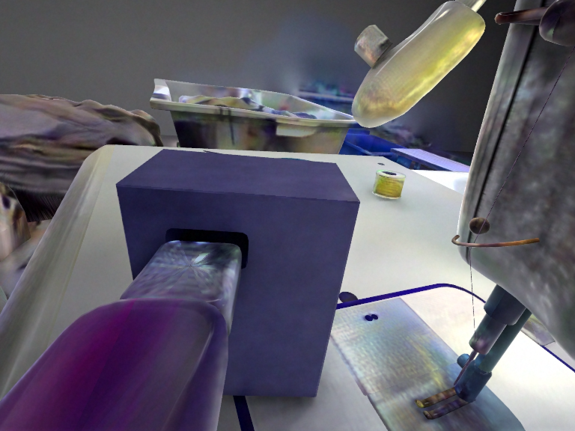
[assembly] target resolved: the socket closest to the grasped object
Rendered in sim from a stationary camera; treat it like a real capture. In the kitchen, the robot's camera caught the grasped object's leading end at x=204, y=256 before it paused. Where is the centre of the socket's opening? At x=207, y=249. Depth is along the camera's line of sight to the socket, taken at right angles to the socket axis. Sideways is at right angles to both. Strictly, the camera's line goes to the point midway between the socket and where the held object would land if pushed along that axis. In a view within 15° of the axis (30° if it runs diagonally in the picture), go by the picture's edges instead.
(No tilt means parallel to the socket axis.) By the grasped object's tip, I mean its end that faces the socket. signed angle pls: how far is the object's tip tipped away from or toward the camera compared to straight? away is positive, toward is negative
+7°

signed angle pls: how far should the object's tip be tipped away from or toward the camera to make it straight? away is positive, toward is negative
-7°

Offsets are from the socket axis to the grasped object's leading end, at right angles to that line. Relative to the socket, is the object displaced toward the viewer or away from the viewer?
Away from the viewer

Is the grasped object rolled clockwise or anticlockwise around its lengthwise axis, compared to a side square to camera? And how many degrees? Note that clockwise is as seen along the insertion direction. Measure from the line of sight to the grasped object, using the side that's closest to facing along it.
Anticlockwise, 22 deg
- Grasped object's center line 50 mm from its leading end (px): x=133, y=411
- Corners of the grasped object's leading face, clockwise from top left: x=167, y=237, x=239, y=241, x=238, y=274, x=169, y=271
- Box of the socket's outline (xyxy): [164, 227, 249, 270]
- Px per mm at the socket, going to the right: 3.3
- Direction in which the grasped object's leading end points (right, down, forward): [-0.05, -0.33, 0.94]
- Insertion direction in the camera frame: [-0.04, -0.45, 0.89]
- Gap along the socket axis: 1.5 mm
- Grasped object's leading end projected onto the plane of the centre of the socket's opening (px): x=205, y=254
